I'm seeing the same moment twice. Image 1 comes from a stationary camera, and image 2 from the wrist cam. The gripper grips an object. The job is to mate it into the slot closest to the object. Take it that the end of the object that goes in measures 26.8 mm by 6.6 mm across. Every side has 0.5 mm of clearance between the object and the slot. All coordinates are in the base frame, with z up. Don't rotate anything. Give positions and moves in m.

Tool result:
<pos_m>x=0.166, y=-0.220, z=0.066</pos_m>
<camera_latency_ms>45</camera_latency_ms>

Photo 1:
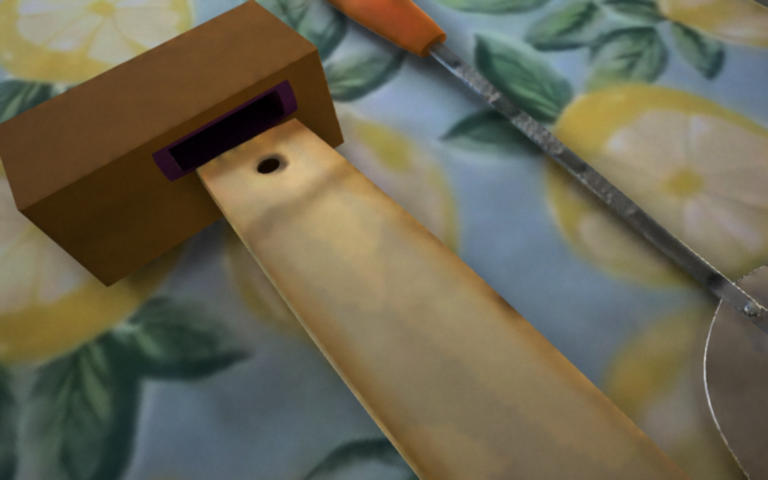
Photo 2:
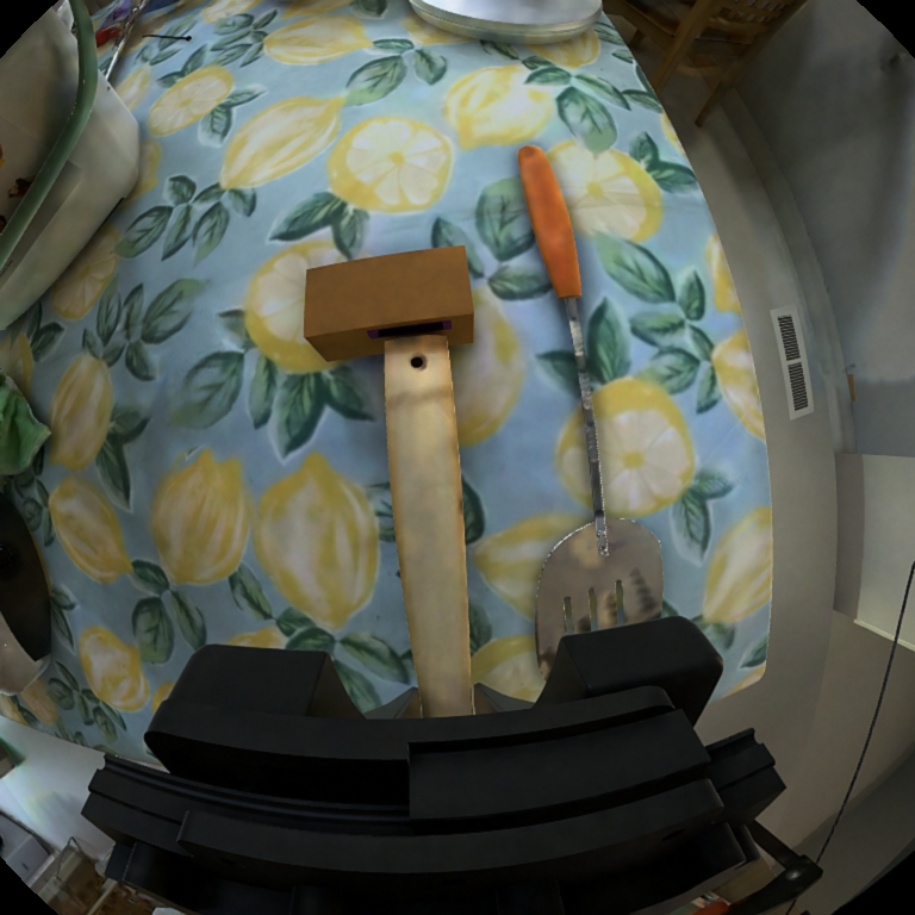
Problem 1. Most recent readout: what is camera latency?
45 ms

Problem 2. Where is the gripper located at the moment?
x=0.166, y=-0.220, z=0.066
